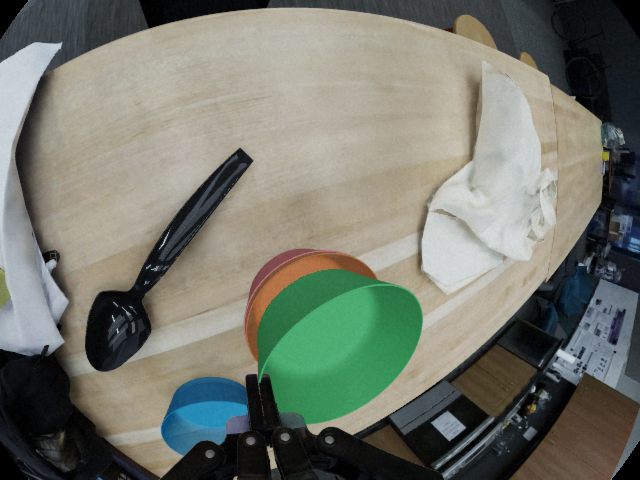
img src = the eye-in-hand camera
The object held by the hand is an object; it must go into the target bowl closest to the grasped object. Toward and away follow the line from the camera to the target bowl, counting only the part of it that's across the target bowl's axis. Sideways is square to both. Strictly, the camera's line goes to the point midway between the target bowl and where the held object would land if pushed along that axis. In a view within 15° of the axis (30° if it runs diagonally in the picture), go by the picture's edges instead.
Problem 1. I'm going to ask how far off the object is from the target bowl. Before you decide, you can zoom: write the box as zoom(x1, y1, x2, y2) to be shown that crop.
zoom(110, 150, 420, 460)
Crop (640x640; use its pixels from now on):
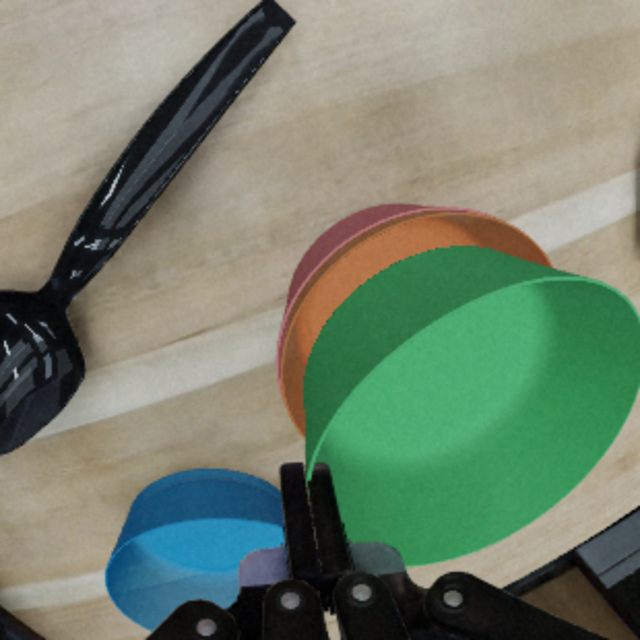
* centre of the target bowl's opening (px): (435, 359)
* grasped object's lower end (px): (431, 363)
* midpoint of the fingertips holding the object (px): (307, 483)
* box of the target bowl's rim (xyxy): [284, 216, 559, 472]
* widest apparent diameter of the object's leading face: 259 px
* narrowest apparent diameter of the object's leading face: 183 px
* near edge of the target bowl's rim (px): (352, 250)
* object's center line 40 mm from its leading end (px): (487, 433)
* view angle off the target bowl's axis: 40.3°
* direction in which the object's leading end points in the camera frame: [-0.44, -0.32, 0.84]
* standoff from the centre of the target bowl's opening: 9 mm
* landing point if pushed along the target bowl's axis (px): (422, 351)
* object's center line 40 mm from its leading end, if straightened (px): (482, 427)
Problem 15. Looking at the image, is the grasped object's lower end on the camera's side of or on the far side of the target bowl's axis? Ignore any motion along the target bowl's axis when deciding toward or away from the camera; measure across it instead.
camera's side
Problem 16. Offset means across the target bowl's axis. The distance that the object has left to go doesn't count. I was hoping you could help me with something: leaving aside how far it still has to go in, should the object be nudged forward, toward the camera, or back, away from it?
back
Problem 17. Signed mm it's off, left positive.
2 mm
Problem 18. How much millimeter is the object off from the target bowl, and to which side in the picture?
2 mm to the left
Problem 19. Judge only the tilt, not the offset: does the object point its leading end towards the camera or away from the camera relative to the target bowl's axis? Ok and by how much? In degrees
towards, 5.7°
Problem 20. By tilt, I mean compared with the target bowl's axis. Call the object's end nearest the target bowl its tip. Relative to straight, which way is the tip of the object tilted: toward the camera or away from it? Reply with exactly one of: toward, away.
toward
